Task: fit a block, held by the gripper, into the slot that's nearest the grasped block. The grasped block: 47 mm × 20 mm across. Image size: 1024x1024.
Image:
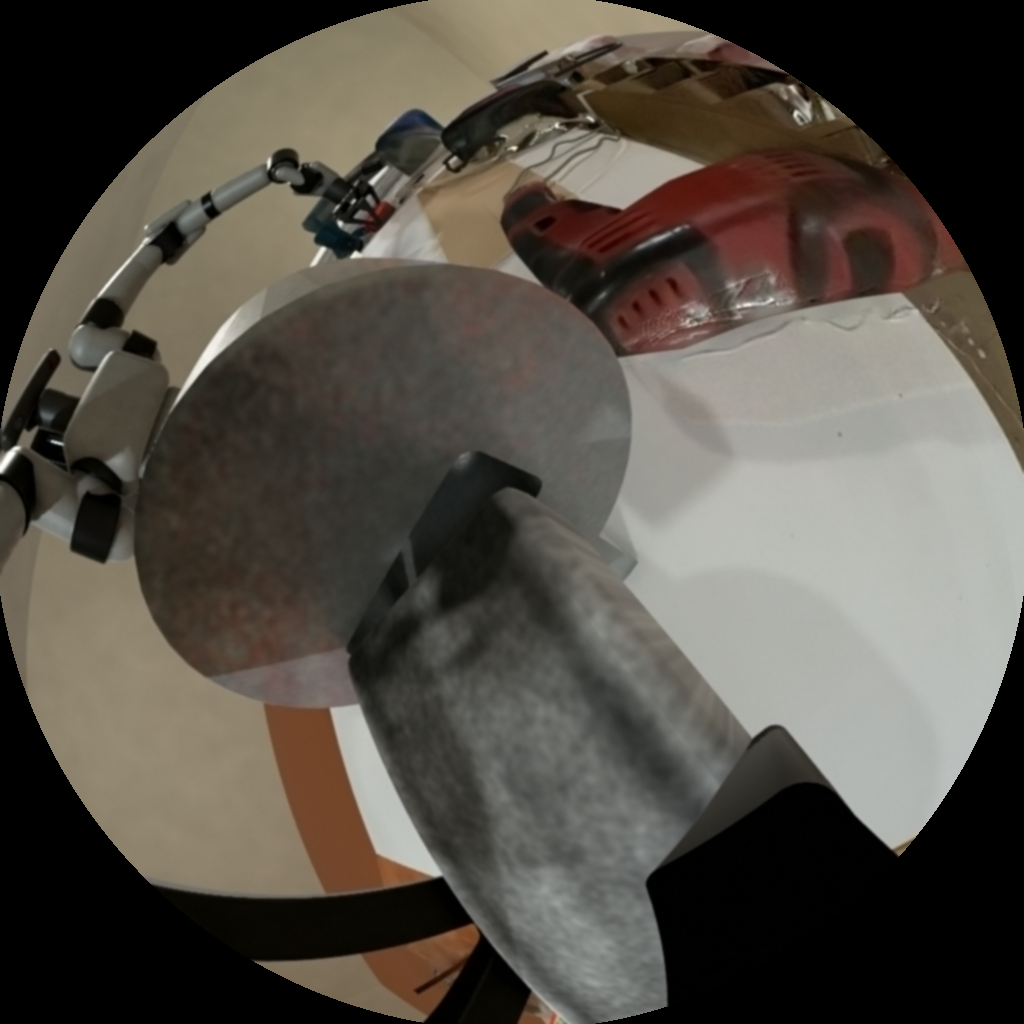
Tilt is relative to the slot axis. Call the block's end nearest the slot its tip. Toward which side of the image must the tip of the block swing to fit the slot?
Left

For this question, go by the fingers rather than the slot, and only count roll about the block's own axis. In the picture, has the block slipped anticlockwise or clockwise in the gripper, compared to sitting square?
clockwise

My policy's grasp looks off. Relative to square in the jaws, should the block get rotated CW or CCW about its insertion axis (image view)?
CCW

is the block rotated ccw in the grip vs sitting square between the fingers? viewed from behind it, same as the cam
no

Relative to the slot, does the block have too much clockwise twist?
Yes.

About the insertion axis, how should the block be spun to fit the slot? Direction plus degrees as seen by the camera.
CCW 7°

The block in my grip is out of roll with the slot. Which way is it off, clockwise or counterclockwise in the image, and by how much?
Clockwise, by 7°.
